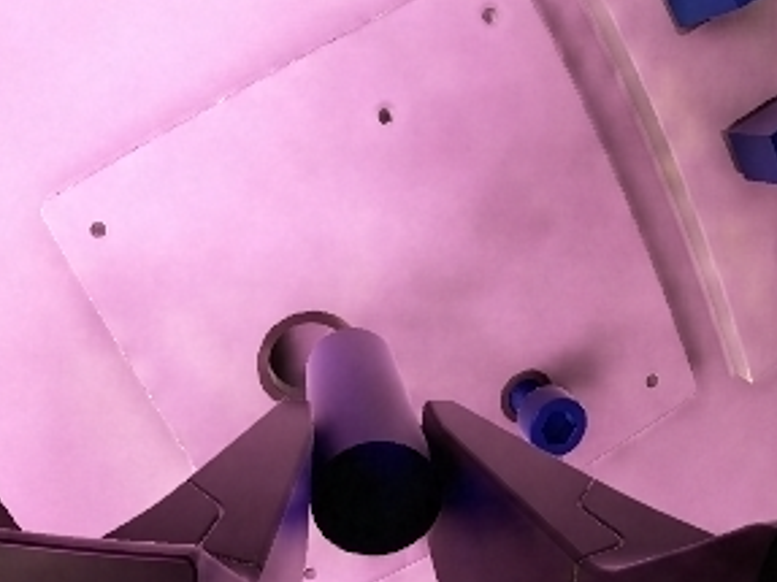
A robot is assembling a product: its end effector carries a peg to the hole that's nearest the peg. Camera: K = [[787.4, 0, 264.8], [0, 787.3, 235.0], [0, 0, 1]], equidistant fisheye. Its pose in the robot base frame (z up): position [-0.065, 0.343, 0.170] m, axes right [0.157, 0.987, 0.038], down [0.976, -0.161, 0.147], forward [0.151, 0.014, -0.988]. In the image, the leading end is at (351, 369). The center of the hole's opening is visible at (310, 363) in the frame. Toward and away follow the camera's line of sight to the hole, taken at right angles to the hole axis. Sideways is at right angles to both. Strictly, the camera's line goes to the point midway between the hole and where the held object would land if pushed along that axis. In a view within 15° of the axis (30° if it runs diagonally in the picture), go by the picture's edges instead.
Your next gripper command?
Tilt the peg's rear end 4 deg to the right, pivoting on its leading end. Shift the peg 6.9 mm to the left and 3.2 mm further from the camera. Then slide it straight in.

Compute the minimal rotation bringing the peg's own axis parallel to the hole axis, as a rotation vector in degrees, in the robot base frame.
[-4, 0, 0]

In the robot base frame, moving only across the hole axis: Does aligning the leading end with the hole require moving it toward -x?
no

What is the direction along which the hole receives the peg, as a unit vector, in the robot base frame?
[0.00, 0.00, -1.00]

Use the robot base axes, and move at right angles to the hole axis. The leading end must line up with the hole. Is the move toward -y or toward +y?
-y

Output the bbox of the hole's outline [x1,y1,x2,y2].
[268, 323, 350, 401]

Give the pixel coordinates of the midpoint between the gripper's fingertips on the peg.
(355, 435)

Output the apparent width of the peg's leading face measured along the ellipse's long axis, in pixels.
90 px

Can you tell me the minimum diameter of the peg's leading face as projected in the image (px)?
84 px

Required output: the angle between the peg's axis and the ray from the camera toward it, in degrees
20 deg

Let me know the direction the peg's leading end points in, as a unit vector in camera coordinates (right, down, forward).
[0.04, -0.16, 0.99]

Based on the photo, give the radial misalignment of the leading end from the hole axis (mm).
7.6 mm

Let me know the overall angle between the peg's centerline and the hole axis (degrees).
4 deg
